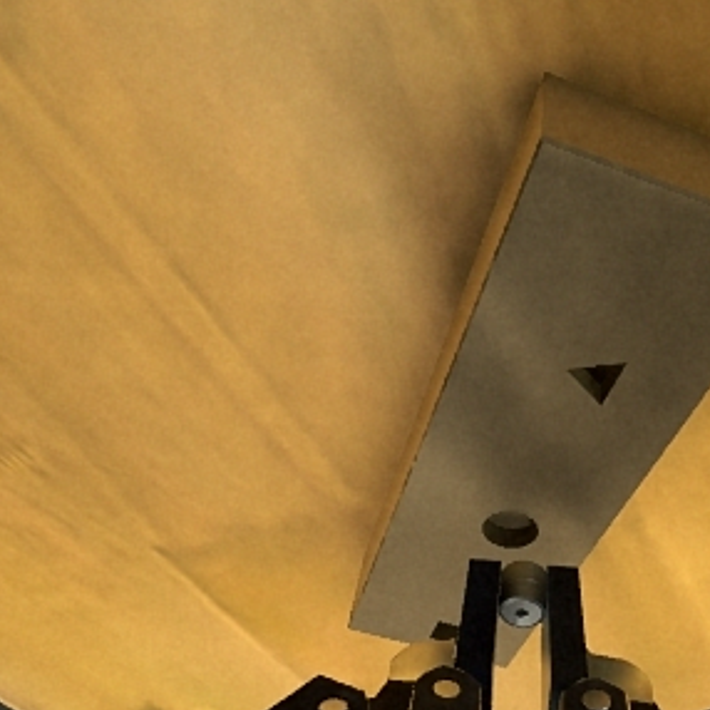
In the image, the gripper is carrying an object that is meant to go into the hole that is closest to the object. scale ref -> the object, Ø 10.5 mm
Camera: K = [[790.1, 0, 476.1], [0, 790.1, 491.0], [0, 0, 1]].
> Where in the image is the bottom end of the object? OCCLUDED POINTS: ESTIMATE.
(524, 575)
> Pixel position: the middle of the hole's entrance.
(510, 530)
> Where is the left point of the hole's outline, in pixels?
(482, 528)
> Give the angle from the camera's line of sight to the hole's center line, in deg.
50°
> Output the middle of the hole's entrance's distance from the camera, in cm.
19.4 cm
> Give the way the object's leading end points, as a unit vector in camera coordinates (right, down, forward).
[0.09, -0.66, 0.75]
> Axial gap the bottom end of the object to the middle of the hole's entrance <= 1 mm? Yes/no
No
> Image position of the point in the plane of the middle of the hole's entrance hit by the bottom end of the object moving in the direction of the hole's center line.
(527, 514)
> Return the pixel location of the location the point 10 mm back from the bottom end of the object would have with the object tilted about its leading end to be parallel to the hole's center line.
(522, 613)
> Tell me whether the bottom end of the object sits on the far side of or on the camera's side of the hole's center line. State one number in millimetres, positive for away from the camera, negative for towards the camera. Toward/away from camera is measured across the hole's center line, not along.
-6
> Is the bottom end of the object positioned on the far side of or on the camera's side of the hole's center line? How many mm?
Camera's side, 6 mm
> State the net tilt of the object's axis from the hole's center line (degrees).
6°
